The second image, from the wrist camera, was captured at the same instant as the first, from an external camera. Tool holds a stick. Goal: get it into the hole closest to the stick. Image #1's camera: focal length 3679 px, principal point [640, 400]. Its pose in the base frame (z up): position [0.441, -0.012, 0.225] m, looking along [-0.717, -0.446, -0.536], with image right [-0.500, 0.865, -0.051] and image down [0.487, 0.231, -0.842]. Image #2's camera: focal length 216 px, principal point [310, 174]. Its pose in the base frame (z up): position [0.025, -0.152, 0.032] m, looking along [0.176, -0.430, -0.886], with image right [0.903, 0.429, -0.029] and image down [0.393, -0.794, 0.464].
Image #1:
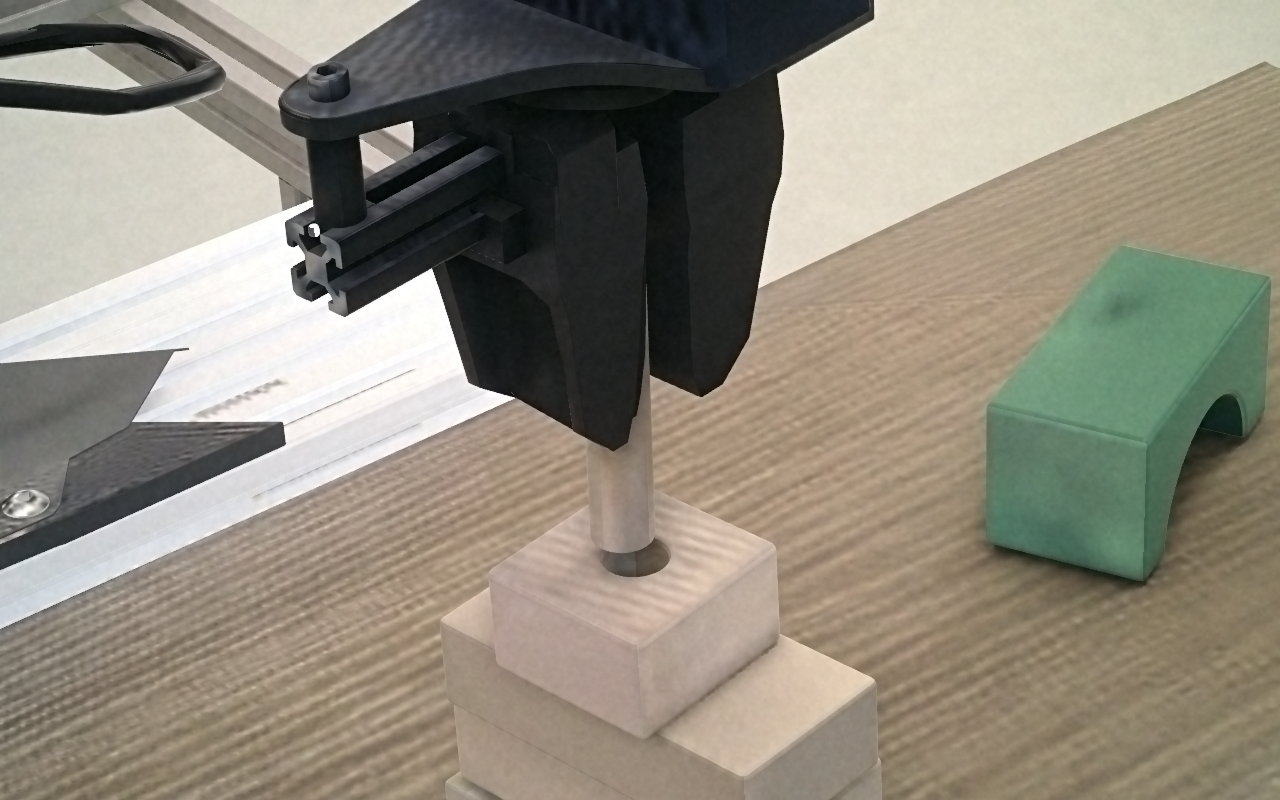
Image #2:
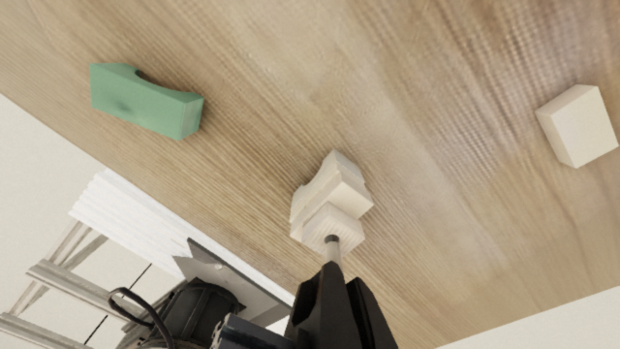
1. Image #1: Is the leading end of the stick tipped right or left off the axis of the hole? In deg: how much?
Left, 1 degree
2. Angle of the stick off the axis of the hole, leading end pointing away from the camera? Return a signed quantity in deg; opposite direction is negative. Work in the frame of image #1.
1
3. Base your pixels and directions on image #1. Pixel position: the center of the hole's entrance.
[635, 555]
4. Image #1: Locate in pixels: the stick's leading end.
[623, 535]
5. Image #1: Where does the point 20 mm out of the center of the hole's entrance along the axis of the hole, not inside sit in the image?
[628, 436]
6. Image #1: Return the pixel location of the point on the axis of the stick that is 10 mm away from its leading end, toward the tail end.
[620, 476]
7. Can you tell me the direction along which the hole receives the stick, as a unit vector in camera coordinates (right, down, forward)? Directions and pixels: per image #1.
[0.05, 0.84, 0.54]
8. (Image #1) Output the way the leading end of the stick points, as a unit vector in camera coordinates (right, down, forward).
[0.03, 0.83, 0.55]
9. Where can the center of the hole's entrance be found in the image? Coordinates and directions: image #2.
[332, 240]
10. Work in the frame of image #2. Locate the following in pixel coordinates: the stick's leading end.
[332, 246]
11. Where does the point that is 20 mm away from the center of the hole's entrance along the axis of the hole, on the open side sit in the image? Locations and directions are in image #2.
[334, 266]
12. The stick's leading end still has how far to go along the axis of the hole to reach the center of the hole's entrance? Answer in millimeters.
3.4 mm
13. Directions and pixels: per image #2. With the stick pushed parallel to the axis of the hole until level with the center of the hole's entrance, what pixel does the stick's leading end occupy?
[332, 242]
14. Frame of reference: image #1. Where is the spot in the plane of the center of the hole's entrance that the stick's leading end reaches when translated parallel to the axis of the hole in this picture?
[624, 555]
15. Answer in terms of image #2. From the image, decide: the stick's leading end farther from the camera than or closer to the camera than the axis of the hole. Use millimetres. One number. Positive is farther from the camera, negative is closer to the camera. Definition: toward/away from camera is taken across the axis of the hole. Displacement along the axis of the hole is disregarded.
1.6
